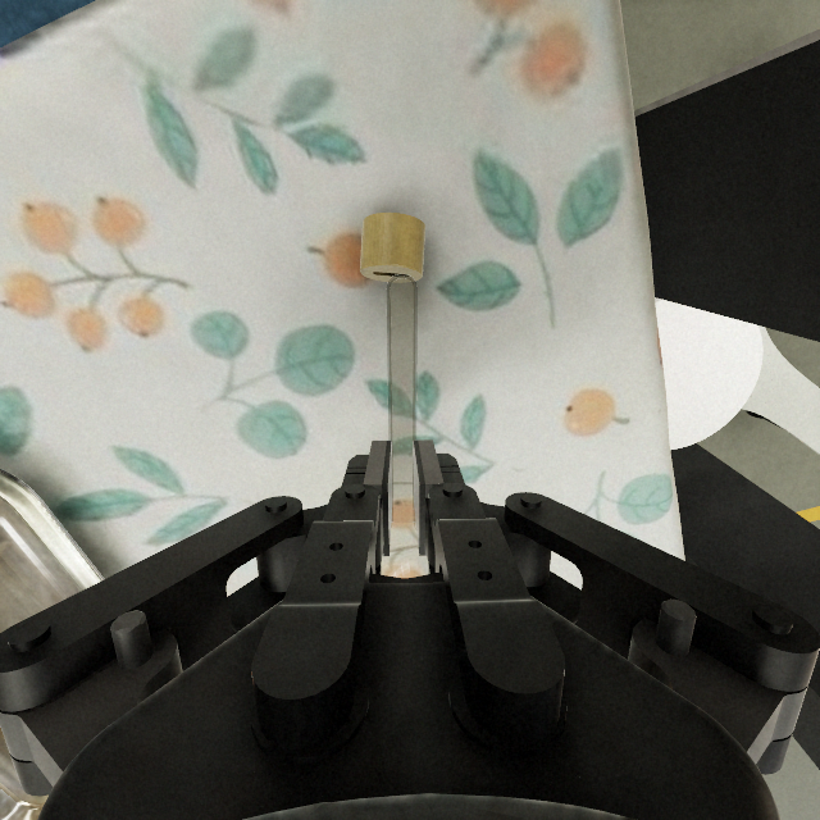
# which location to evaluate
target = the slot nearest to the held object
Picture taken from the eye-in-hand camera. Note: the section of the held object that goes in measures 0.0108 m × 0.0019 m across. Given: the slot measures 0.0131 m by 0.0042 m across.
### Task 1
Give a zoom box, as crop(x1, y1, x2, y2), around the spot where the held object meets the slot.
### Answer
crop(330, 240, 460, 370)
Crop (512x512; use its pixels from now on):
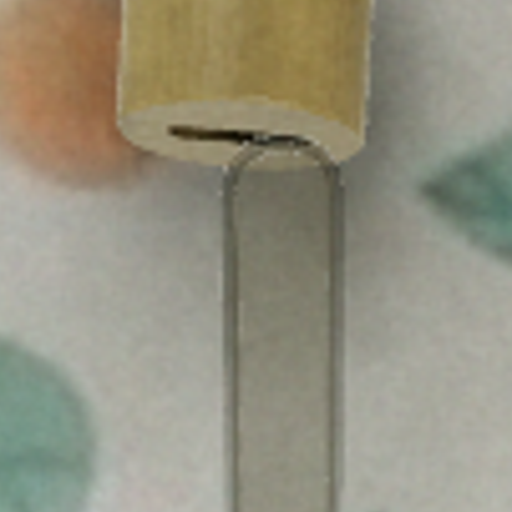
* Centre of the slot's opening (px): (240, 137)
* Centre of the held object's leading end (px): (282, 134)
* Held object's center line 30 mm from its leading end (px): (284, 472)
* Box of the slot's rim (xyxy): [168, 126, 313, 147]
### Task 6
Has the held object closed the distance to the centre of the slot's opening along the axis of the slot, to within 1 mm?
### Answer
Yes
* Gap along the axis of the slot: 0.7 mm
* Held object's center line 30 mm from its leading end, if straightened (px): (262, 472)
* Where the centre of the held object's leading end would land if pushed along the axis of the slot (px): (282, 127)
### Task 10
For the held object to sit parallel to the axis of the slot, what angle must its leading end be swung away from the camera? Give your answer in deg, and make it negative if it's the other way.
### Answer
-1.4
